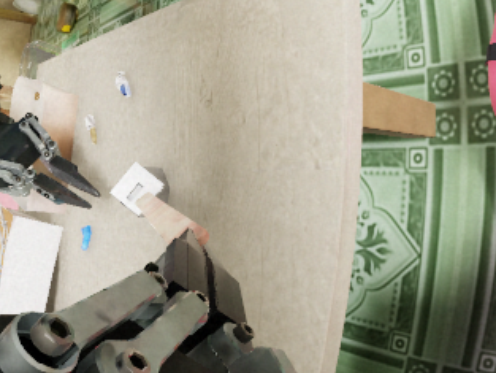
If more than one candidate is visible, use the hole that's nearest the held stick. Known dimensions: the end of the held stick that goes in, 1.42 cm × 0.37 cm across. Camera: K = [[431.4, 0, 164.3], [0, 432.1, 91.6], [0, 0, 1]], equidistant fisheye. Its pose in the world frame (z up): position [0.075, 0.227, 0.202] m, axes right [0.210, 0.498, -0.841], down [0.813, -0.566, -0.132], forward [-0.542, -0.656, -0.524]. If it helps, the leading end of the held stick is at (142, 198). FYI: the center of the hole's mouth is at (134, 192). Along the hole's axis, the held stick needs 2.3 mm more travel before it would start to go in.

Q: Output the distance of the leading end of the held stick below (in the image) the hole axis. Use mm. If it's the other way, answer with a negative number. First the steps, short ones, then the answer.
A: Leading end at (142, 198), hole at (134, 192)
Gap along the axis ≈ 2.3 mm
Pushed straight in, it lands at (142, 198)
Its miss has a component of 6.4 px toward the bottom of the picture
Scale that way ≈ 1.27 px/mm
Offset = 6.4 / 1.27 = 5.0 mm
So: 5.0
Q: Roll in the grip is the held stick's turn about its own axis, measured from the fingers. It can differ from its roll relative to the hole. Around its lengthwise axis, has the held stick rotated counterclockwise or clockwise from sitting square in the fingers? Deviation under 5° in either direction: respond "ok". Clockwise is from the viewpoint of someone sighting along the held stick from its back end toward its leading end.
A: clockwise
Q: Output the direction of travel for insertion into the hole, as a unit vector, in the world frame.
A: [-0.24, -0.84, -0.49]
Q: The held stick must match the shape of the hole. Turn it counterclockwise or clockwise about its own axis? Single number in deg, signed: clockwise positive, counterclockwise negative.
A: -13
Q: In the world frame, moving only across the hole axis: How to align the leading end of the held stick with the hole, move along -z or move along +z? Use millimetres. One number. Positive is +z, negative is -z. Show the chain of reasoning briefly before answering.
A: Move right ≈ -5.8 mm, along [0.20, 0.45, -0.87]
Move toward the bottom of the picture ≈ -5.0 mm, along [0.95, -0.30, 0.06]
z: -5.8 × -0.87 + -5.0 × 0.06 = 4.7 mm
So: 4.7
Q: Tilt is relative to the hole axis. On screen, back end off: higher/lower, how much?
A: Lower, 12°
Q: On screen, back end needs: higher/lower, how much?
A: Higher, 12°
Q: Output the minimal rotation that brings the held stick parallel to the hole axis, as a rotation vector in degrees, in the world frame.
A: [3, -7, 10]
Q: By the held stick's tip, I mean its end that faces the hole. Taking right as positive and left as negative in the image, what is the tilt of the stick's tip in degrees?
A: -6°
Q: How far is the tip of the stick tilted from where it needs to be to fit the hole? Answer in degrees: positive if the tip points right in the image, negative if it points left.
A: -6°
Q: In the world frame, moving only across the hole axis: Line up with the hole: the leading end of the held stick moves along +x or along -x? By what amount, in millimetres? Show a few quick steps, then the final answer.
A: Move right ≈ -5.8 mm, along [0.20, 0.45, -0.87]
Move toward the bottom of the picture ≈ -5.0 mm, along [0.95, -0.30, 0.06]
x: -5.8 × 0.2 + -5.0 × 0.95 = -5.9 mm
So: 5.9 mm -x
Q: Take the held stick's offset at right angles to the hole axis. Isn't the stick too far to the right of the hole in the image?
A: Yes
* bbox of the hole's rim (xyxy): [125, 182, 144, 202]
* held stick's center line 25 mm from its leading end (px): (145, 201)
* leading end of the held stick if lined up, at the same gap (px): (134, 191)
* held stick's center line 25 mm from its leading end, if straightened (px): (142, 194)
